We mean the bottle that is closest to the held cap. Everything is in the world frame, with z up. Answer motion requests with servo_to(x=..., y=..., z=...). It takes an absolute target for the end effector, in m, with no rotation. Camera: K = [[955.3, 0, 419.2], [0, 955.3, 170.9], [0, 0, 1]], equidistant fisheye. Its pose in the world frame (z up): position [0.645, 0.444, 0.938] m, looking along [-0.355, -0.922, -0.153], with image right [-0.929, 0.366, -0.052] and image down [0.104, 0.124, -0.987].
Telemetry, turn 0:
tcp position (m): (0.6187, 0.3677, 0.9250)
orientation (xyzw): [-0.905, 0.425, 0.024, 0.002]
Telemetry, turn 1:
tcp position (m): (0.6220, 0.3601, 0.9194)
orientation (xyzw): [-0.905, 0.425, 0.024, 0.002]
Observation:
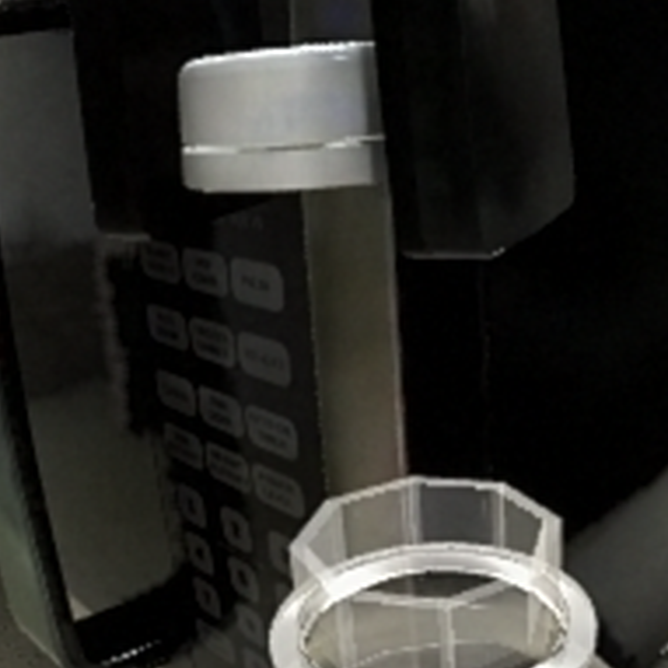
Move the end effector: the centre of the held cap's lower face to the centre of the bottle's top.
servo_to(x=0.6219, y=0.3781, z=0.8909)
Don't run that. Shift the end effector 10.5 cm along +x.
servo_to(x=0.7270, y=0.3601, z=0.9194)
